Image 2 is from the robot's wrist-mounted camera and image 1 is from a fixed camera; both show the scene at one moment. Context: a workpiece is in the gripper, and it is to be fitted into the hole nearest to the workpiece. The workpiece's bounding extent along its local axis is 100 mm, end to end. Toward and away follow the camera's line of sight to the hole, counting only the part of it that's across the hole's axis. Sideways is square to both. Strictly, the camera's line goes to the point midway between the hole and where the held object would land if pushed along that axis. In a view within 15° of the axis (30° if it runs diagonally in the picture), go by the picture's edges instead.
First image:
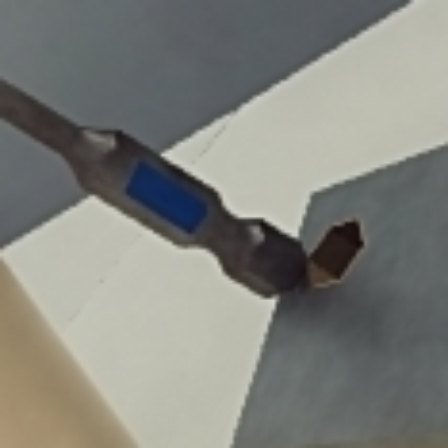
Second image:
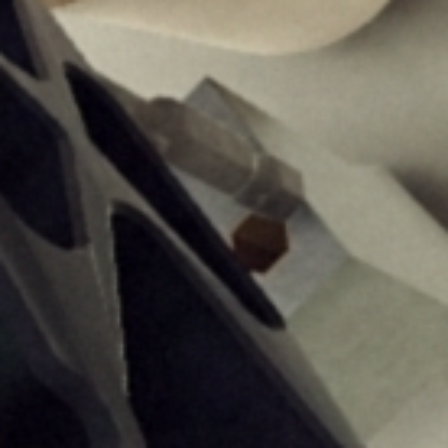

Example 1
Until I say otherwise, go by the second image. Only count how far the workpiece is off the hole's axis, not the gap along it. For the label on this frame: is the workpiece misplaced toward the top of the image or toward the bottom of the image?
Top
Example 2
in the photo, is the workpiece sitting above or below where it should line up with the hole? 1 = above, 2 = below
1
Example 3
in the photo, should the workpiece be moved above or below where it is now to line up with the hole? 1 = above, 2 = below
2
